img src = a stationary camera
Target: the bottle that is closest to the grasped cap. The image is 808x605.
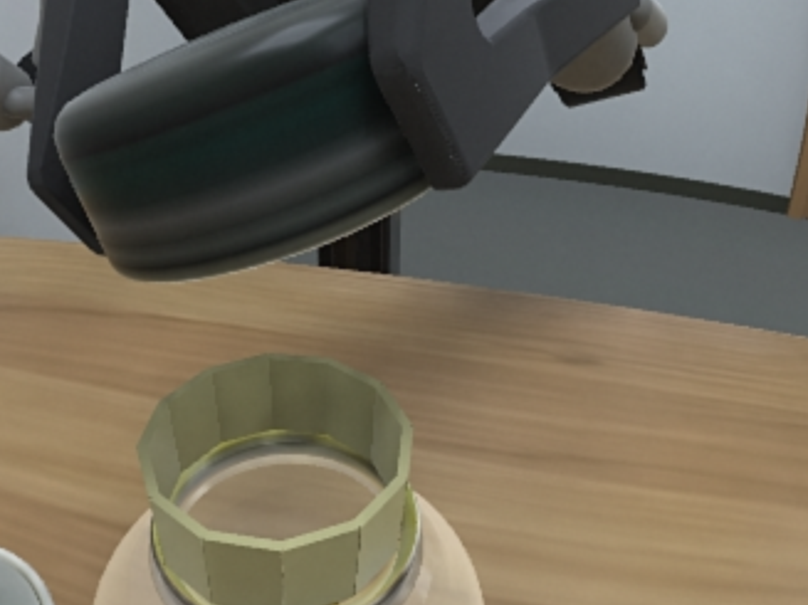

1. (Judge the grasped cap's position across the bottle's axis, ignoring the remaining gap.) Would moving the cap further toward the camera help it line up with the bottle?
Yes
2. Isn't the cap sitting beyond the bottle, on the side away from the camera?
Yes
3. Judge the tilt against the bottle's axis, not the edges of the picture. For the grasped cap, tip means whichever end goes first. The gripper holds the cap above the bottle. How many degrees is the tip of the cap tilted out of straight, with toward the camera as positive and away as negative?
+9°
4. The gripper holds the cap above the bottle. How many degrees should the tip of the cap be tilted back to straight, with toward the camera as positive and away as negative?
-9°
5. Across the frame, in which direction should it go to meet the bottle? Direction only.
left
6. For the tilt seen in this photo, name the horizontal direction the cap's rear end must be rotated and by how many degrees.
Right, 16°
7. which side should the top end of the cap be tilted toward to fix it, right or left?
right
